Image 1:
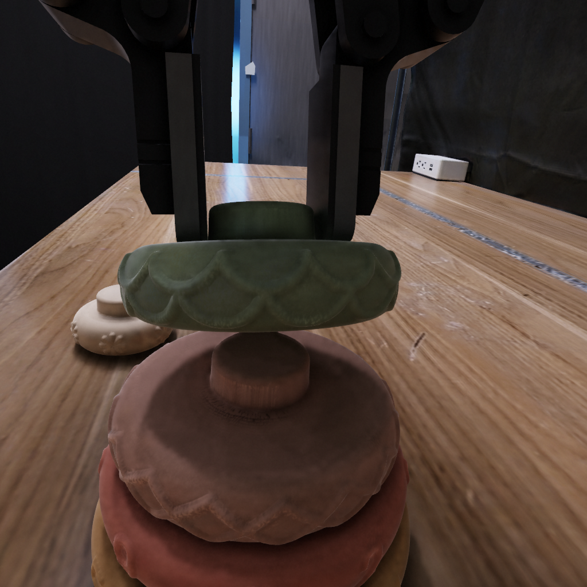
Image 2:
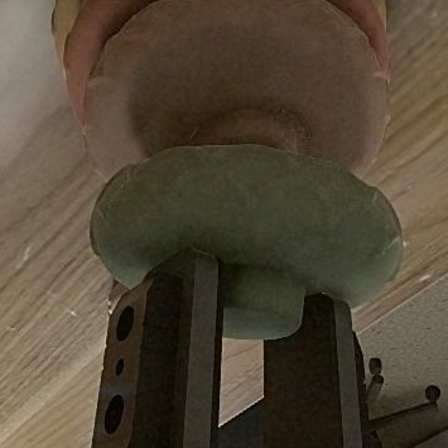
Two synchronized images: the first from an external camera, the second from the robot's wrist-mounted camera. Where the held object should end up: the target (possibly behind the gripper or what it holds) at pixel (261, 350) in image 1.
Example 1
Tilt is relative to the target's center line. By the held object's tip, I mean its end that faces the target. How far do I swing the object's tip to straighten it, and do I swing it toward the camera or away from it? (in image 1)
18°, away from the camera
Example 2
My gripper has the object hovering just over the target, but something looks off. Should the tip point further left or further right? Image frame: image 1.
Further left.
